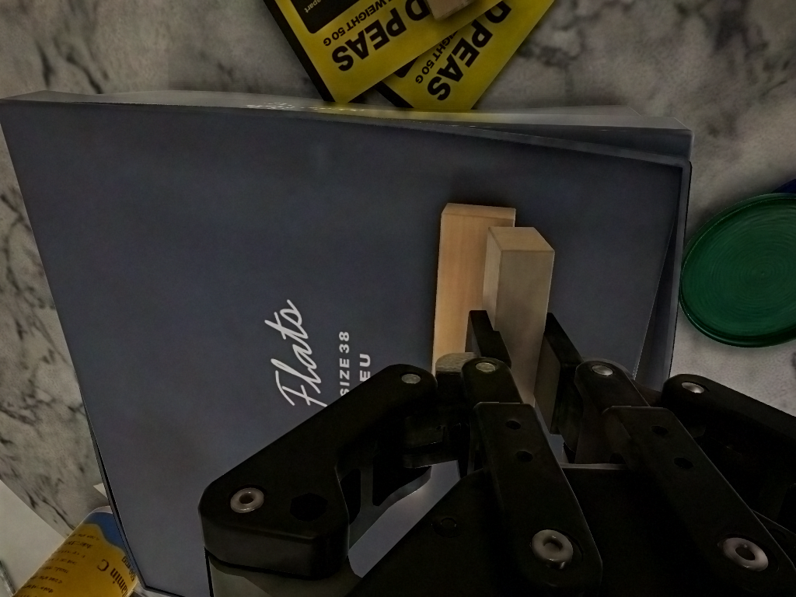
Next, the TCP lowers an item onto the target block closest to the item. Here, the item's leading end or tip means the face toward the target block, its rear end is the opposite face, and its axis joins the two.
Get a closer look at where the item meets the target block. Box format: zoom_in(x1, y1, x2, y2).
zoom_in(330, 110, 660, 440)
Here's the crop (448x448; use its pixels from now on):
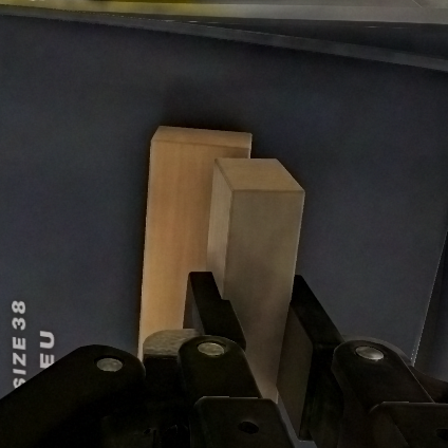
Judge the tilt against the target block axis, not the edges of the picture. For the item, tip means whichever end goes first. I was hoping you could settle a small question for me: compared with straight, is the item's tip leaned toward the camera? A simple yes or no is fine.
No
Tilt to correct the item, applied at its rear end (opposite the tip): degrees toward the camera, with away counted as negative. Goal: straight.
-3°
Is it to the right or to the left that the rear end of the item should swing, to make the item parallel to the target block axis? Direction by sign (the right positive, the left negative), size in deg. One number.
-11
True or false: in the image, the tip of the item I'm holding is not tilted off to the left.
False
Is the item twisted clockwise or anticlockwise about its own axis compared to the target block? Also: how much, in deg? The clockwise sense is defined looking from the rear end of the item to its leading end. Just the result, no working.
Anticlockwise, 1°
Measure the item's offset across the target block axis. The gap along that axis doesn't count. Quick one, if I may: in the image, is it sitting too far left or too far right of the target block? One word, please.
right
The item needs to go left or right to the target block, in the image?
Left
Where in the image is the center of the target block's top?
(188, 276)
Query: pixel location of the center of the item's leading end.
(231, 304)
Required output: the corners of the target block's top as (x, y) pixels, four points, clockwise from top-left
(149, 137), (252, 146), (221, 396), (134, 383)
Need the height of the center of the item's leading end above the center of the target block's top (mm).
15.6 mm
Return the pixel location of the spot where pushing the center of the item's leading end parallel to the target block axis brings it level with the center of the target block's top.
(234, 276)
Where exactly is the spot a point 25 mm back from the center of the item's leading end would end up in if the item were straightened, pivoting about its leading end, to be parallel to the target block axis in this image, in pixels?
(226, 358)
